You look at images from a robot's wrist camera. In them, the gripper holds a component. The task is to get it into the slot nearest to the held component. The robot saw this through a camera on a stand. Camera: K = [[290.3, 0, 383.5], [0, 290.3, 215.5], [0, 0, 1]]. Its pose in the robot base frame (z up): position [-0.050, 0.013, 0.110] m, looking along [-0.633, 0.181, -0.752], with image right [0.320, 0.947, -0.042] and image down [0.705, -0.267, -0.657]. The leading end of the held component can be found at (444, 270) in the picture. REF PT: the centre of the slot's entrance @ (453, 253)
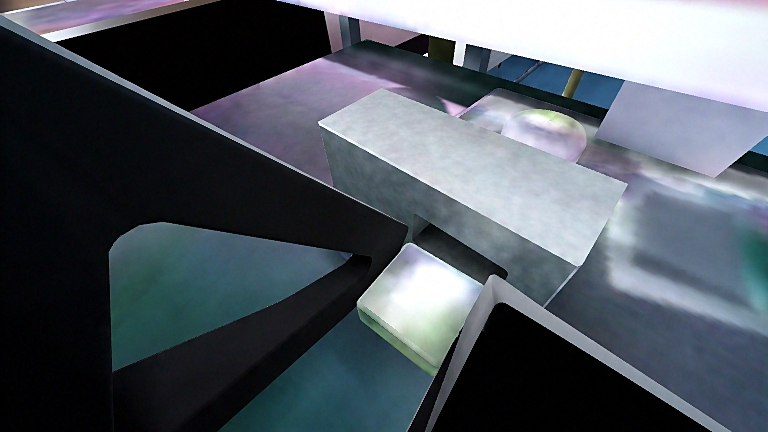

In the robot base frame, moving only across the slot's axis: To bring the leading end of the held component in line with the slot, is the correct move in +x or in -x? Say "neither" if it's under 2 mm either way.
neither

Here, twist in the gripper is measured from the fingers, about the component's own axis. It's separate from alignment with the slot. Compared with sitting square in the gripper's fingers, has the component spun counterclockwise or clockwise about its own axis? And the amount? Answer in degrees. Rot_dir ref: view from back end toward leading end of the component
0°

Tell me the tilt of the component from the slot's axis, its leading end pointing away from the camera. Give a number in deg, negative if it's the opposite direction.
2

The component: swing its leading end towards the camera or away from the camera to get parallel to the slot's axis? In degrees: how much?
Towards, 2°

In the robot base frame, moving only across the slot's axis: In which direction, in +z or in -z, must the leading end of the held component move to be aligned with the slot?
+z

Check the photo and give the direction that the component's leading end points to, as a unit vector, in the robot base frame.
[-0.55, 0.84, -0.01]

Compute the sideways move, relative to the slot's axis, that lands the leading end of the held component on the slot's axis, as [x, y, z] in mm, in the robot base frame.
[0.0, 0.0, 4.2]

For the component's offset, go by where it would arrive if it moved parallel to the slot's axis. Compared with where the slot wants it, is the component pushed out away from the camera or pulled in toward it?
Pushed out

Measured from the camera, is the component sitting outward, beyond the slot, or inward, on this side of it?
Outward

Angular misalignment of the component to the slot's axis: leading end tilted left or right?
Left

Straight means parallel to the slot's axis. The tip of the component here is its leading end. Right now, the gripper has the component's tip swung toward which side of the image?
Left

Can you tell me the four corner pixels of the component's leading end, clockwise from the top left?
(408, 239), (489, 286), (481, 302), (407, 256)

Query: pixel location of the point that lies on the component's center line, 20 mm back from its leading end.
(401, 328)

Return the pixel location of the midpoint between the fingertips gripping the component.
(438, 271)

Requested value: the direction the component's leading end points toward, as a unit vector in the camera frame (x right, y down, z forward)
[0.62, -0.60, 0.51]

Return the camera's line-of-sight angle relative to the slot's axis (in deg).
58°

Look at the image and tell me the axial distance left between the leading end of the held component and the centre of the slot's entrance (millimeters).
3 mm

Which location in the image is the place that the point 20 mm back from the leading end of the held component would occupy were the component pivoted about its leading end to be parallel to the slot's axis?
(396, 323)

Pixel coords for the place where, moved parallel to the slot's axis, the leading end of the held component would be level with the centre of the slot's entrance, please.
(451, 262)
